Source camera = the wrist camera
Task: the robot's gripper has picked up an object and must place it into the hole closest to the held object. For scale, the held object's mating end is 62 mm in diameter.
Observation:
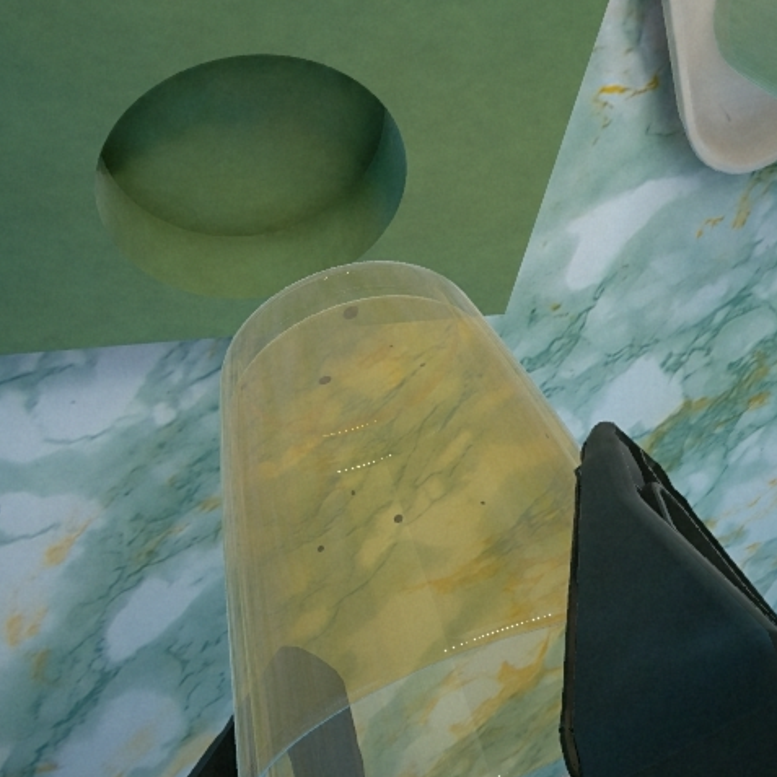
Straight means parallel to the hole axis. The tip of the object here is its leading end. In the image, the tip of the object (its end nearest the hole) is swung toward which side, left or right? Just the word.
left
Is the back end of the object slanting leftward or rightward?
It slants rightward.
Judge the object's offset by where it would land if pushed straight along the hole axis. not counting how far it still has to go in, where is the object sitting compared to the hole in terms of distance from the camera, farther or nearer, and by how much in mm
farther, 25 mm
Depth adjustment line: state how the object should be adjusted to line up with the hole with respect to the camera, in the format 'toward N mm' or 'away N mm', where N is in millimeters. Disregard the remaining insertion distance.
toward 25 mm
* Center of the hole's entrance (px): (257, 191)
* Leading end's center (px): (348, 351)
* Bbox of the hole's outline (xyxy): [95, 54, 406, 298]
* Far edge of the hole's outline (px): (283, 293)
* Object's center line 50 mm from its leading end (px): (424, 561)
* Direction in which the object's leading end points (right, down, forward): [-0.29, -0.68, 0.67]
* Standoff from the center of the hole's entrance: 28 mm
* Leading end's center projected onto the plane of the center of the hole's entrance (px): (325, 260)
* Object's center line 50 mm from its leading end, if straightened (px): (403, 568)
